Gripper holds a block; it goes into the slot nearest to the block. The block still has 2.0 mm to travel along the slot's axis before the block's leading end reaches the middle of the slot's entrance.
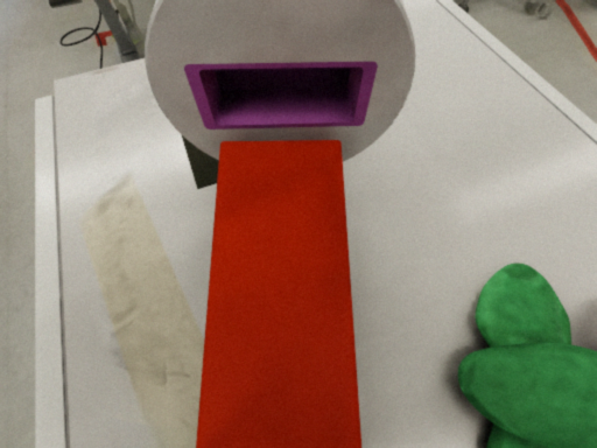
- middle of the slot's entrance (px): [283, 98]
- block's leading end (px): [281, 151]
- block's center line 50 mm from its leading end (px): [281, 365]
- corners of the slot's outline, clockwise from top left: [198, 69], [364, 66], [353, 122], [215, 125]
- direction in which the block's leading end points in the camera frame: [-0.01, -0.94, 0.33]
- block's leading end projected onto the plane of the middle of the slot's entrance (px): [281, 145]
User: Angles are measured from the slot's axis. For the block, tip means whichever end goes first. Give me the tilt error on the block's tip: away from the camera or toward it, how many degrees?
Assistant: Toward the camera, 9°
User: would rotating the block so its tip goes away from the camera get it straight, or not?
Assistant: yes
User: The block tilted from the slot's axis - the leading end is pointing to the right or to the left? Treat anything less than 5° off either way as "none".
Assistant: none
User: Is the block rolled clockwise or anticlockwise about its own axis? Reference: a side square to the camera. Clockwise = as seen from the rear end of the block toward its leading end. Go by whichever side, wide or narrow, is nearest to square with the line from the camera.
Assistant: anticlockwise
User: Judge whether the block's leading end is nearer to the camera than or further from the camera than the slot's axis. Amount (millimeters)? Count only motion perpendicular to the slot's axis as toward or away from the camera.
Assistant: further, 14.7 mm
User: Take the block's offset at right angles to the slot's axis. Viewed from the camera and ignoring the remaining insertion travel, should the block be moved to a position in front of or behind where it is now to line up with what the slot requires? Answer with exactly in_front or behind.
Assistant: in_front
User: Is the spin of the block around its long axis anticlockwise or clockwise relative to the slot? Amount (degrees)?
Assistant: anticlockwise, 1°
